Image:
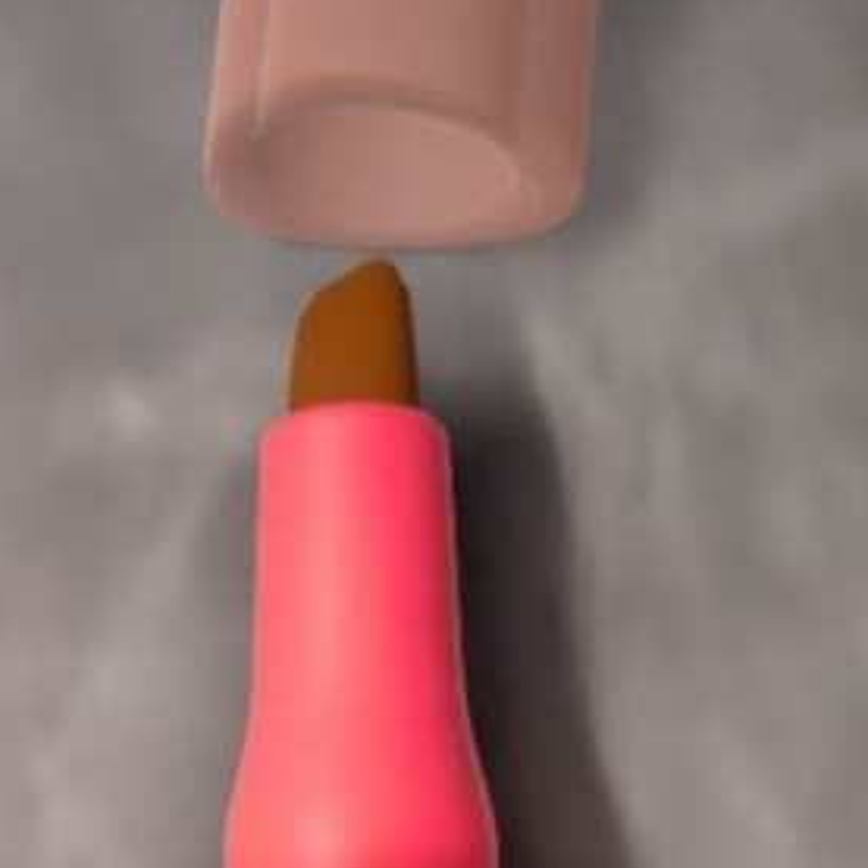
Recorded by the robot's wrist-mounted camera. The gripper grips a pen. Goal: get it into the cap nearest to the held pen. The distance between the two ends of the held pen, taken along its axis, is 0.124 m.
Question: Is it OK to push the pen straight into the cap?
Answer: No. Tilt the pen's rear end 6 degrees left, pivoting on its leading end. Move the pen 2 mm away from the camera. Then guide it straight in.

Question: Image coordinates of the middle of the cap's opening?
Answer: (382,174)

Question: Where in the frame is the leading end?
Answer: (362,257)

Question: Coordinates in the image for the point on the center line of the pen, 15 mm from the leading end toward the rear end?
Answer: (368,626)

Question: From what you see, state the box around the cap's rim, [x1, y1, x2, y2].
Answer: [253, 110, 513, 232]

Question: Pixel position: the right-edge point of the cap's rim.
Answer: (514,186)

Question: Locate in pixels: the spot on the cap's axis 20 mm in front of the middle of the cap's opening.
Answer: (335,655)

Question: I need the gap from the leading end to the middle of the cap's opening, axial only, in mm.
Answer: 4 mm

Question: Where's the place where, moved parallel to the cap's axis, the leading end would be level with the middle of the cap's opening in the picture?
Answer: (373,152)

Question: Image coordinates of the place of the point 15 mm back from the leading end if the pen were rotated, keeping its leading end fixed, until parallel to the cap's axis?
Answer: (326,625)
